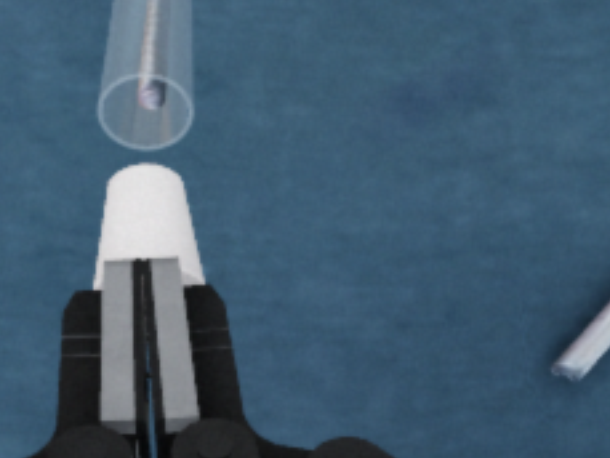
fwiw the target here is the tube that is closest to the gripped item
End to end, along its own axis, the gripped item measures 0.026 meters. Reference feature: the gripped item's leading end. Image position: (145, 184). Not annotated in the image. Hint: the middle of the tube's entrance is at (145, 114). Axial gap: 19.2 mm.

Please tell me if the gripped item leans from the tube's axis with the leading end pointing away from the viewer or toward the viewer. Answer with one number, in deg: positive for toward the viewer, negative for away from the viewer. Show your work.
If it were straight, the gripped item would be seen about 40° from end-on
It's seen about 55° from end-on
Its tail end leans 55 - 40 = 15° away from the viewer, so its leading end points toward the viewer
Final answer: 15
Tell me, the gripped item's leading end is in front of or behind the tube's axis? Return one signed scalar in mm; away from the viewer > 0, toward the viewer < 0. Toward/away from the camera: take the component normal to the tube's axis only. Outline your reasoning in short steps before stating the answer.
Leading end at (145, 184), tube at (145, 114)
Gap along the axis ≈ 19.2 mm
Pushed straight in, it lands at (148, 128)
Its miss has a component of 14.6 px away from the viewer
Scale that way ≈ 3.63 px/mm
Offset = 14.6 / 3.63 = 4.0 mm
Final answer: 4.0
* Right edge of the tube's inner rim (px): (188, 116)
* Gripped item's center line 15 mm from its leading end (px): (147, 245)
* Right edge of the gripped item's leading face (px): (183, 183)
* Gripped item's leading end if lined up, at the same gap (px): (142, 168)
